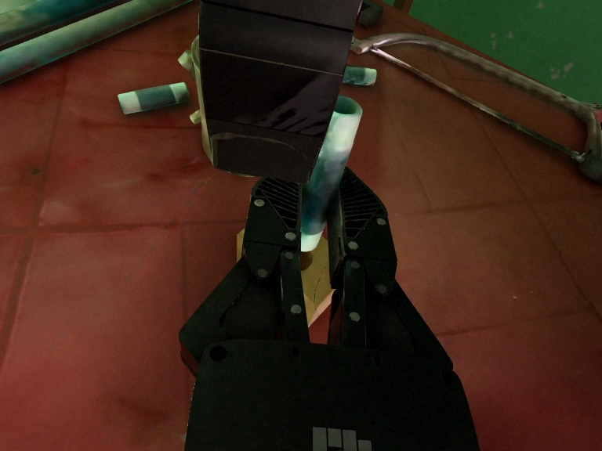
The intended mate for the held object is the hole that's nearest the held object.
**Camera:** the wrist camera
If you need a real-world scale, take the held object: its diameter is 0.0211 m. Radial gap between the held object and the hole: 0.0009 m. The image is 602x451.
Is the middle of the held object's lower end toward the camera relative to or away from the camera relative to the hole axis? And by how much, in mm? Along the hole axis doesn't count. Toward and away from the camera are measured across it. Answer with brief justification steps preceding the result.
Leading end at [302, 239], hole at [296, 256]
Gap along the axis ≈ 33.7 mm
Pushed straight in, it lands at [294, 264]
Its miss has a component of 8.0 px toward the camera
Scale that way ≈ 1.24 px/mm
Offset = 8.0 / 1.24 = 6.5 mm
=> 6.5 mm toward
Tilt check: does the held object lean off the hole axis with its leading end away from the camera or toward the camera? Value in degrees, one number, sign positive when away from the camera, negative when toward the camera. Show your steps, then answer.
If it were straight, the held object would be seen about 32° from end-on
It's seen about 42° from end-on
Its top leans 42 - 32 = 10° away from the camera, so its leading end points toward the camera
=> -10
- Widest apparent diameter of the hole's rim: 32 px
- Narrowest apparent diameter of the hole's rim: 28 px
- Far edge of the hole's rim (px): [300, 243]
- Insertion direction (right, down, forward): [-0.16, 0.55, 0.82]
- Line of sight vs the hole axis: 30°
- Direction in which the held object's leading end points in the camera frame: [-0.18, 0.68, 0.71]
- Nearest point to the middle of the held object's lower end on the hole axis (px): [304, 231]
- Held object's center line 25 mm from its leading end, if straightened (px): [309, 217]
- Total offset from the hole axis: 6.4 mm
